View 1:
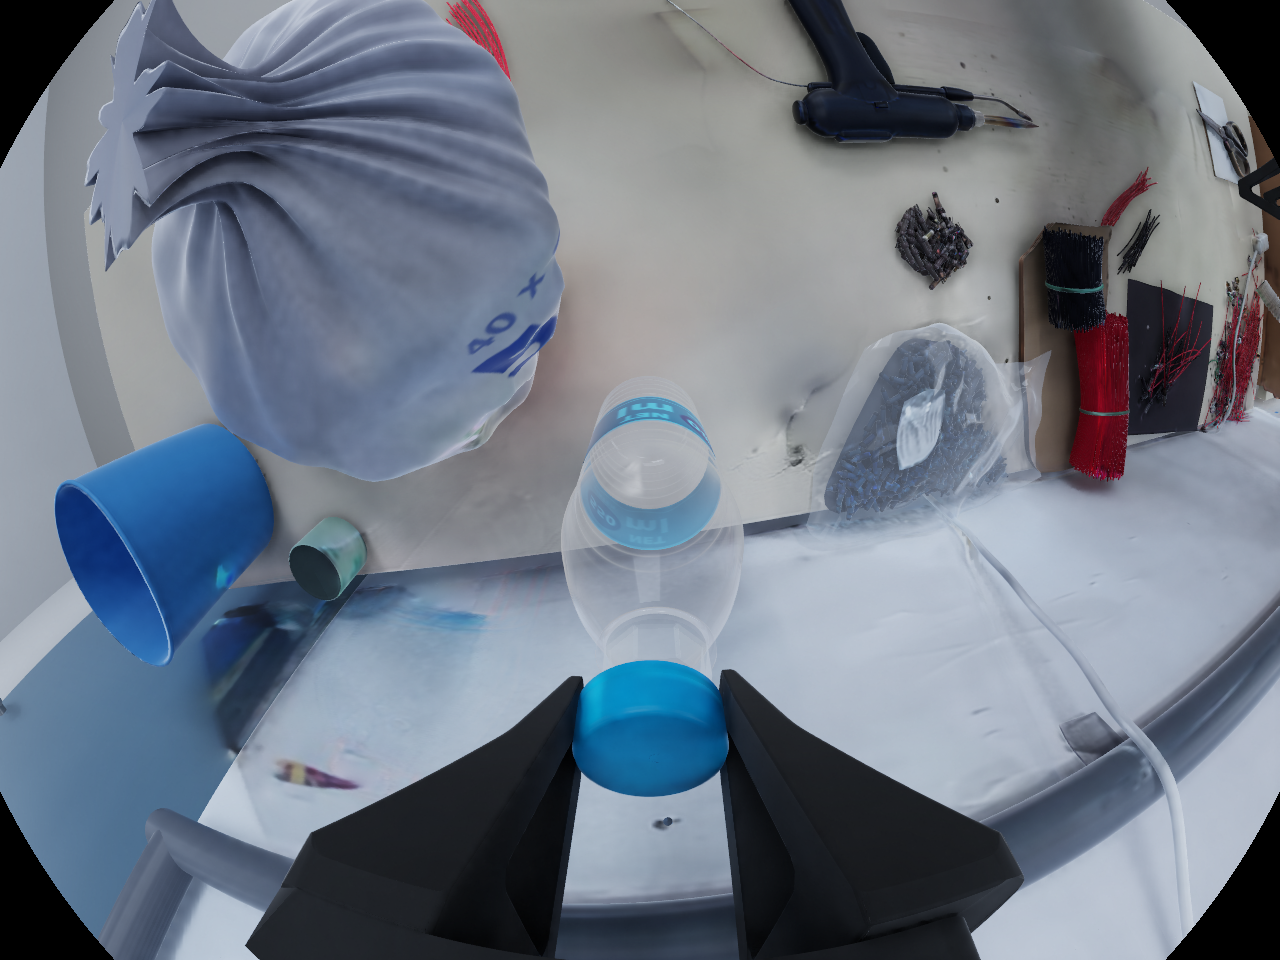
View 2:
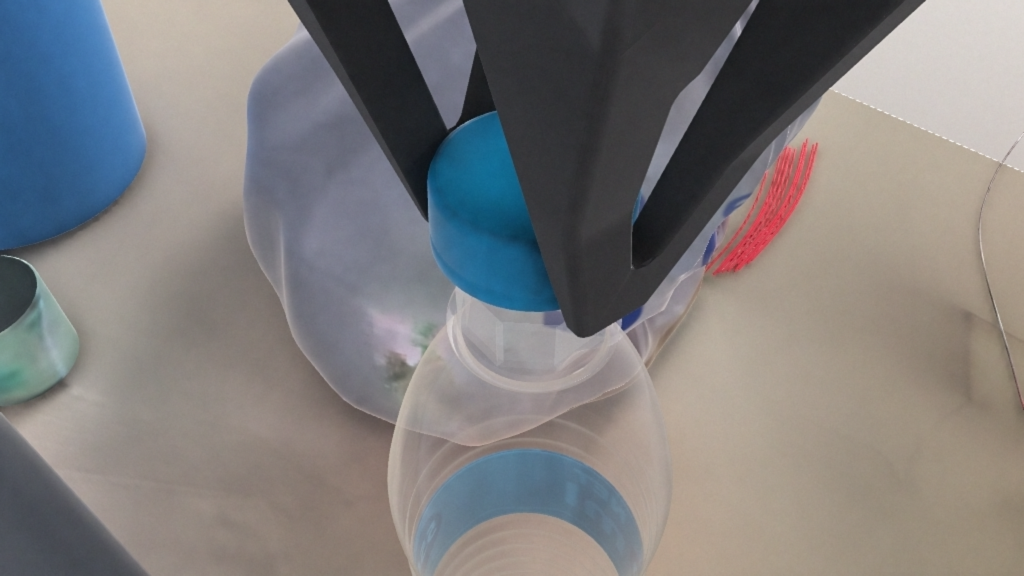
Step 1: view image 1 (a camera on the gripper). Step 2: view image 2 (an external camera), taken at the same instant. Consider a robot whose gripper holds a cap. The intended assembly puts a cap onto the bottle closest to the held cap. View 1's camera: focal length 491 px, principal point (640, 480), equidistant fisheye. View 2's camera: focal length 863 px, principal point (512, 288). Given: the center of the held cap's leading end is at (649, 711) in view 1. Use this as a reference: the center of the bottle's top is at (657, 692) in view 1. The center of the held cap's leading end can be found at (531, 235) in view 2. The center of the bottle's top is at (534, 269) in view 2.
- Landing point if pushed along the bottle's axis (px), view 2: (530, 261)
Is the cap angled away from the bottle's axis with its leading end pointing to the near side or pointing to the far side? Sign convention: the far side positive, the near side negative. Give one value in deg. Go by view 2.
-1
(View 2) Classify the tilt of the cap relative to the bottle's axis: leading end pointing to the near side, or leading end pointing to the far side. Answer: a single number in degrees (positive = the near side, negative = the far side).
1
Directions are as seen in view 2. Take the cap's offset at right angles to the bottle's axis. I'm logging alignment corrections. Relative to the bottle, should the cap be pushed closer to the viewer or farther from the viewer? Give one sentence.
It should be pushed closer to the viewer.
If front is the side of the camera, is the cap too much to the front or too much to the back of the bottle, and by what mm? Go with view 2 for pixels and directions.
Too much to the back, 1.7 mm.
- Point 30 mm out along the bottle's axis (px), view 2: (538, 129)
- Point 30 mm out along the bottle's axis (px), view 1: (660, 801)
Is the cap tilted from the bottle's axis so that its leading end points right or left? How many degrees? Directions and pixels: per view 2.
Left, 2°
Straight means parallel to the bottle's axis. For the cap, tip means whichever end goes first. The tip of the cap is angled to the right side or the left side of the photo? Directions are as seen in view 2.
It is angled to the left side.
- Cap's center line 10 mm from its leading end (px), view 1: (650, 745)
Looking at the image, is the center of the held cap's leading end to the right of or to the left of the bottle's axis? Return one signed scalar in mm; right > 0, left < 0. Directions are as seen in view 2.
-0.7
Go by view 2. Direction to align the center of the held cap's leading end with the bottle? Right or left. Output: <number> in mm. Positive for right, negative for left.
0.7
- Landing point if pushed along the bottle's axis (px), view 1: (649, 690)
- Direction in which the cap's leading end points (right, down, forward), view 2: [-0.02, 0.65, 0.76]
